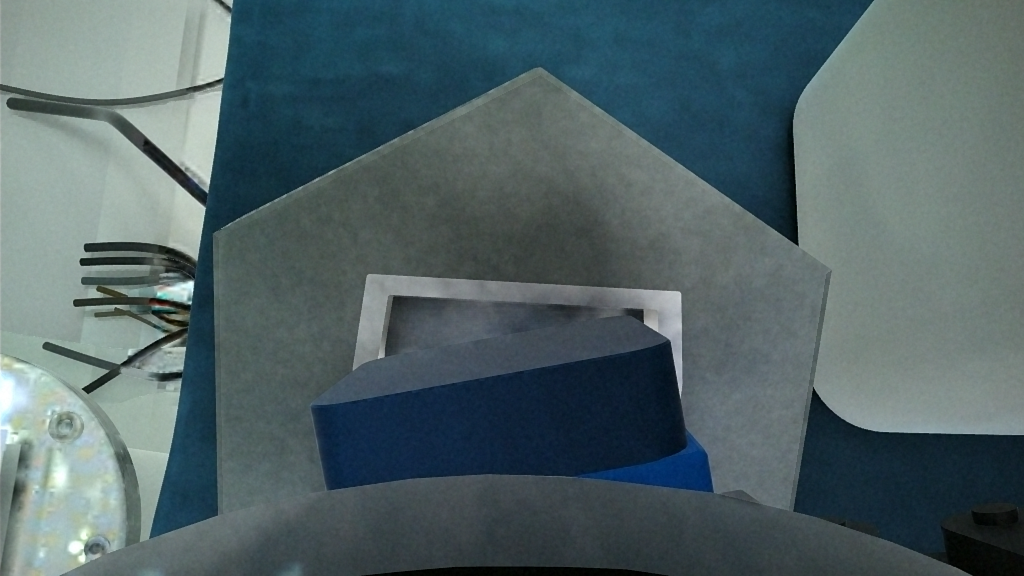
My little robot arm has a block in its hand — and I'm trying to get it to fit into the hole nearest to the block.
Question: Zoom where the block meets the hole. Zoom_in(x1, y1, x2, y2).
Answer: zoom_in(190, 26, 740, 576)
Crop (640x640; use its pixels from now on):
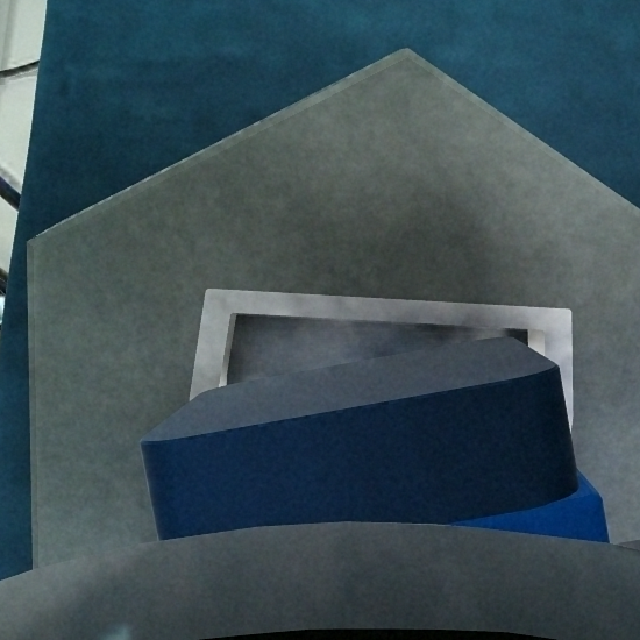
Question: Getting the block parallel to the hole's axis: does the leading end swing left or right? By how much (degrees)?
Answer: 1° left
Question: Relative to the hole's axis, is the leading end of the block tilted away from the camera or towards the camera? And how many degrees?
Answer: 11° away
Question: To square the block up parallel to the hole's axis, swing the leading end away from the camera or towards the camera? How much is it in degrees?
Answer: 11° towards
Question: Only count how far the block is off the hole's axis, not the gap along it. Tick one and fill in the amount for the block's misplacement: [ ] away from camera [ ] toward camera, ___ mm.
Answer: Away from camera, 4.6 mm
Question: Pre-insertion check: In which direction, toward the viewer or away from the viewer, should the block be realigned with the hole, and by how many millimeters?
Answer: Toward the viewer, 4.6 mm
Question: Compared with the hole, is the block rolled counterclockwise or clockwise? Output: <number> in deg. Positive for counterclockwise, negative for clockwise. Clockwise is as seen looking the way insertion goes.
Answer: 14
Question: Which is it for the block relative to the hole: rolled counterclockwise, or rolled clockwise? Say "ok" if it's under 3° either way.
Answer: counterclockwise
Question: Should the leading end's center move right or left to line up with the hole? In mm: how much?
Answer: 0.1 mm left
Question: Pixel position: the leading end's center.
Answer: (383, 500)
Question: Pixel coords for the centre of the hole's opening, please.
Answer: (378, 458)
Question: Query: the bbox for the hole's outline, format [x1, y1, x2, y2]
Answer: [210, 311, 556, 593]
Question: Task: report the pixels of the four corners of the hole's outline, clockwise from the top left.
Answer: (218, 311), (556, 330), (526, 593), (210, 579)
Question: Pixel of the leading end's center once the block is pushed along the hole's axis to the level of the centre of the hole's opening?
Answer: (381, 479)
